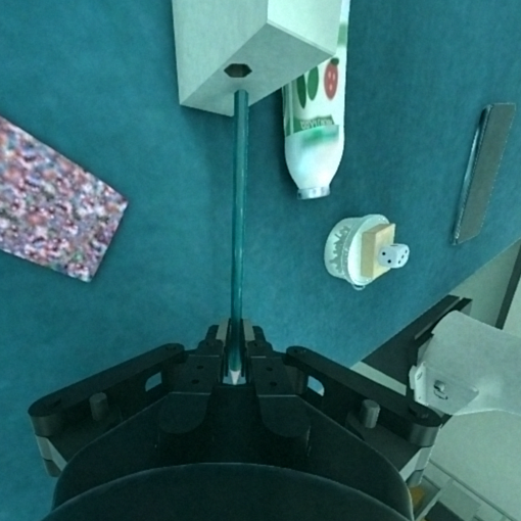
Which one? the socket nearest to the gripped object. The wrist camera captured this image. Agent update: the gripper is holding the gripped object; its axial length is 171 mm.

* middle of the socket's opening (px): (237, 70)
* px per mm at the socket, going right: 2.2
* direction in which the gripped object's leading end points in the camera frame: [0.02, -0.95, -0.31]
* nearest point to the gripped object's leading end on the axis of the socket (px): (237, 80)
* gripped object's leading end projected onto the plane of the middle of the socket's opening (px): (241, 83)
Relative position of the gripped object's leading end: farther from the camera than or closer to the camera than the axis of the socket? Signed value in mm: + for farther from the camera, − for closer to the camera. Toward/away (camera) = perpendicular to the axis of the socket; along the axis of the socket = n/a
11.6
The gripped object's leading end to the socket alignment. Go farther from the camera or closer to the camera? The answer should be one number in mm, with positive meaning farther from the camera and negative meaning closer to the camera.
-11.6
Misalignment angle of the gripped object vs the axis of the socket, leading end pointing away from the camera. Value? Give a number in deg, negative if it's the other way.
5
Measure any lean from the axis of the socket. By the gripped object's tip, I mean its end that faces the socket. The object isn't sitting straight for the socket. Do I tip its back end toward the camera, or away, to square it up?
Away
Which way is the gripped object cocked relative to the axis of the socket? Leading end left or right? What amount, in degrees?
1° right
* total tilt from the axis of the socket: 5°
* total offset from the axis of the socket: 11.8 mm
